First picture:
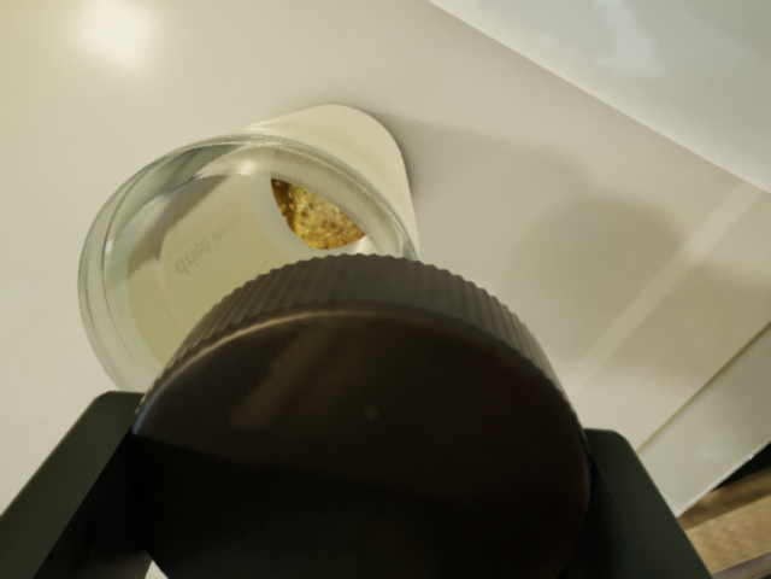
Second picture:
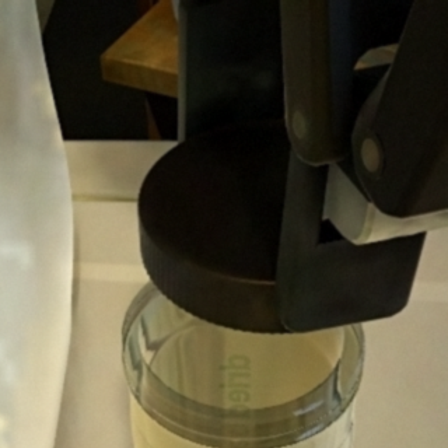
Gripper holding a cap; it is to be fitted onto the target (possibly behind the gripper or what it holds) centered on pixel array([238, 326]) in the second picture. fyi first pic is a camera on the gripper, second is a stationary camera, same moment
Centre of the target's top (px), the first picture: x=251, y=324
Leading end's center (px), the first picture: x=363, y=435
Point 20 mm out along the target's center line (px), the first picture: x=194, y=422
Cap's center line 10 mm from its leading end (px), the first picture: x=358, y=494
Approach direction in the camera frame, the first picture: [0.01, -0.39, 0.92]
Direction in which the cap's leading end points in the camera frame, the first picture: [0.01, -0.40, 0.92]
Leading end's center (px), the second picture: x=267, y=241
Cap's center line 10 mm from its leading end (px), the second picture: x=269, y=203
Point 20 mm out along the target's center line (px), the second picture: x=237, y=251
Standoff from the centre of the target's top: 4.5 mm
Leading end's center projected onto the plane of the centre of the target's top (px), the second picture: x=267, y=257
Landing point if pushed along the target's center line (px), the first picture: x=365, y=413

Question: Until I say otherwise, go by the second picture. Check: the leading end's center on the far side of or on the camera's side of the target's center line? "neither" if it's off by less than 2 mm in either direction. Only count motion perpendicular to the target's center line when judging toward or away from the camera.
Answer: Far side

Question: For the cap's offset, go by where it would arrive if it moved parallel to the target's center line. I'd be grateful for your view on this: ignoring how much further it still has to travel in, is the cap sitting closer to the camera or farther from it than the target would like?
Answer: farther

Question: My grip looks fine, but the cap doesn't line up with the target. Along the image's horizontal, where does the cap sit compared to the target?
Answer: To the right of it.

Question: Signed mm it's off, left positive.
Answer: -5.4 mm

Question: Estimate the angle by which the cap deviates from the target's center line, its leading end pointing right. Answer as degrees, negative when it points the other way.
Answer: -1

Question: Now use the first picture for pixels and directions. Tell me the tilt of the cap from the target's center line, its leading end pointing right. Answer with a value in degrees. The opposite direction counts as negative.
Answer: 0

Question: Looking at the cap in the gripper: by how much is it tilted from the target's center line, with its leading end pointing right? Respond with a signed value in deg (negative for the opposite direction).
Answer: 0

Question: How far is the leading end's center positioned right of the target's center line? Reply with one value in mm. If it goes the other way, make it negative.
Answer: 17.9

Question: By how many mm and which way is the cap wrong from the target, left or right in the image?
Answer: 17.9 mm right
